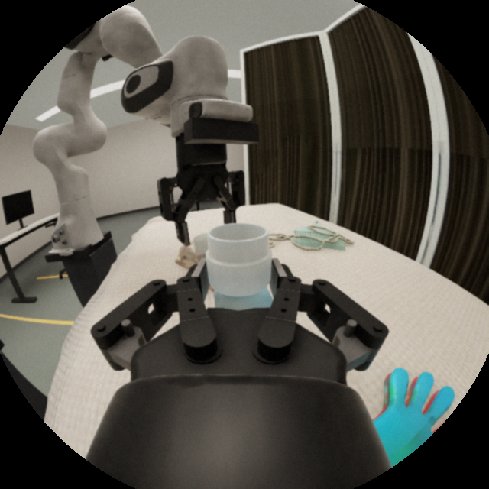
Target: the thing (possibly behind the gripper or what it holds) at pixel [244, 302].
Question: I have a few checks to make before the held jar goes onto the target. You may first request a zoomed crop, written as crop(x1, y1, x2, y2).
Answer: crop(120, 200, 290, 370)
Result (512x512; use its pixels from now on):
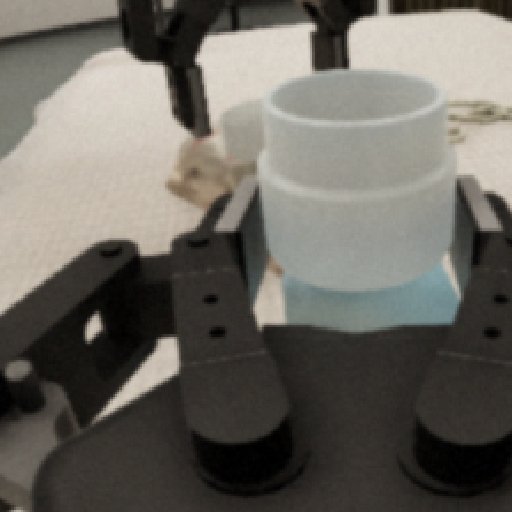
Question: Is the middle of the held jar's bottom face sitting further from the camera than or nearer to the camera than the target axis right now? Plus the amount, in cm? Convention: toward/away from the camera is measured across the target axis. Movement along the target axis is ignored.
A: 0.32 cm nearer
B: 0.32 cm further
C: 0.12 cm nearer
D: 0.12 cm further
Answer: B
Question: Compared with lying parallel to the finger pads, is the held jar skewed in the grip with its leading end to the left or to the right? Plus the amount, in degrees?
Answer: 1° right
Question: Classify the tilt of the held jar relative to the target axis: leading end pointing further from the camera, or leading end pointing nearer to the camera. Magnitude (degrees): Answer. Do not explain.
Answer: 1° nearer
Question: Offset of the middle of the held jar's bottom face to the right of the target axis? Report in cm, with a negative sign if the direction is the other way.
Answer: -0.26
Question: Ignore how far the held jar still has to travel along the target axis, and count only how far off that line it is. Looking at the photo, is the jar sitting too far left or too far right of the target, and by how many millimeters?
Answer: Too far left, 2.6 mm
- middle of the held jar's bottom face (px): [359, 237]
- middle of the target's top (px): [373, 307]
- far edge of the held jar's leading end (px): [357, 194]
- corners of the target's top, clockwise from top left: [282, 270], [435, 249], [485, 348], [291, 380]
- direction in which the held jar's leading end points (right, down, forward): [0.02, 0.93, 0.36]
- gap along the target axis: 2.24 cm
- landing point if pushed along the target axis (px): [364, 301]
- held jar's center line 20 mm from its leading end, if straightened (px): [355, 171]
